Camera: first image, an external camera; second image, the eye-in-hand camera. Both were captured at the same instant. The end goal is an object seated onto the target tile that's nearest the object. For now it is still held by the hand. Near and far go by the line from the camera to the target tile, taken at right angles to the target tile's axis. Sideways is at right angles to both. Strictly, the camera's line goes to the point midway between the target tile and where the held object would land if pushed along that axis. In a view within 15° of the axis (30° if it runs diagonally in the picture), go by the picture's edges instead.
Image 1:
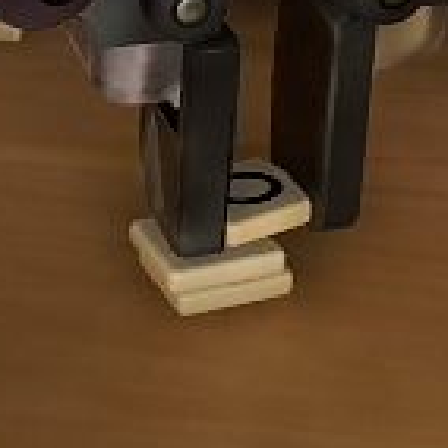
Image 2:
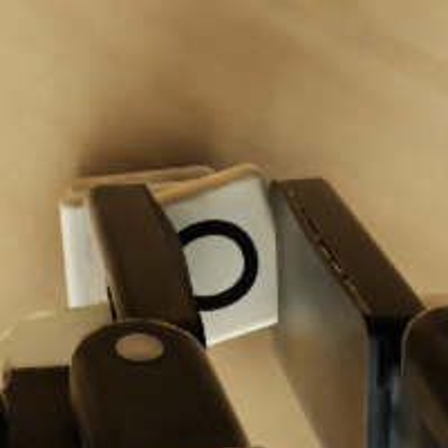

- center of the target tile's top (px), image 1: (207, 234)
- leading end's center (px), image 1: (245, 211)
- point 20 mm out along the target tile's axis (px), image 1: (209, 117)
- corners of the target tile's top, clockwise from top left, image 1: (127, 218), (240, 197), (289, 251), (170, 275)
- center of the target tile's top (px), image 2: (144, 268)
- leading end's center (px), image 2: (202, 255)
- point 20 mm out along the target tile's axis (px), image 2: (176, 329)
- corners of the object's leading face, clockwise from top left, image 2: (105, 207), (253, 157), (299, 302), (152, 352)
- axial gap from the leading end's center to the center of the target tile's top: 1.9 mm
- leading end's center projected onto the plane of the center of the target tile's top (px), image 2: (199, 250)
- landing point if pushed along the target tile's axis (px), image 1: (245, 222)
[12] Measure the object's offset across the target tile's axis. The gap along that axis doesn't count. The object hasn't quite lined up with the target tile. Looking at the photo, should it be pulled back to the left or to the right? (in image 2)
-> It should be pulled back to the left.
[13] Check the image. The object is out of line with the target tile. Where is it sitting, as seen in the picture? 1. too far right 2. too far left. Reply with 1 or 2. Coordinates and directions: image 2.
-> 1
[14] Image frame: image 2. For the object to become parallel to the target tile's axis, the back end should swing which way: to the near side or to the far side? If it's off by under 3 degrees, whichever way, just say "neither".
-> neither
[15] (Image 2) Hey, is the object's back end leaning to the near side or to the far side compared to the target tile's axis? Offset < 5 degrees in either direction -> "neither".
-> neither
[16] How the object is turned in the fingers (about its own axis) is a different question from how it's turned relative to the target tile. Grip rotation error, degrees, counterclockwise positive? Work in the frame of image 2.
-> +16°
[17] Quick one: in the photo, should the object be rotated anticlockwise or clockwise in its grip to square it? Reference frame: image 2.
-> It should be rotated clockwise in its grip.
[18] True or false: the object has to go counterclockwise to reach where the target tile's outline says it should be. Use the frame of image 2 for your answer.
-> False.
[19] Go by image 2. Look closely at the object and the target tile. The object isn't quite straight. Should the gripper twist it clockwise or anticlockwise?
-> clockwise
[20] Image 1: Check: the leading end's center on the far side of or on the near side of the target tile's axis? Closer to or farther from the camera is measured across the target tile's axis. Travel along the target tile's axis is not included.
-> far side
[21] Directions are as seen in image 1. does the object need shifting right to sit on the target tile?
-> no
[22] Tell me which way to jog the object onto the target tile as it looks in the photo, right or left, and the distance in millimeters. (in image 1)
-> Left, 5.7 millimeters
